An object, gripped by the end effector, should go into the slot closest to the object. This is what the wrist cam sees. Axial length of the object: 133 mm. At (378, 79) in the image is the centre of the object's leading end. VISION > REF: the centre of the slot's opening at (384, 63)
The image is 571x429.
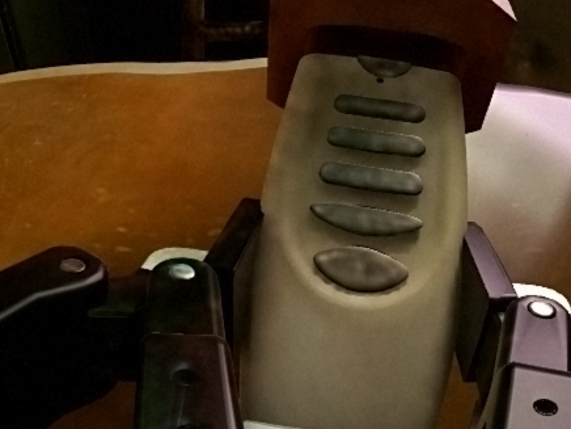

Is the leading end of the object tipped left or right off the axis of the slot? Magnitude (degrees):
right, 1°

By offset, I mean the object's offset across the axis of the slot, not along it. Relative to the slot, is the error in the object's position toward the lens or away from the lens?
Away from the lens

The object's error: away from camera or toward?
Away from the camera.

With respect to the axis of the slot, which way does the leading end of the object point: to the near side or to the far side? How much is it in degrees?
near side, 15°

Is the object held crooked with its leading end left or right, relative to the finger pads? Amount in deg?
right, 1°

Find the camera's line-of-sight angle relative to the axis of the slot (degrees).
33°

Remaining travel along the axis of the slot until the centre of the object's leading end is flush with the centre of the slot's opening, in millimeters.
6.6 mm

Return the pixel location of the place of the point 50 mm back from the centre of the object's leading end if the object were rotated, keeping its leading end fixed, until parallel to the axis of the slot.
(368, 206)

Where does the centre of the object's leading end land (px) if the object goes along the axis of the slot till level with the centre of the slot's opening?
(379, 67)
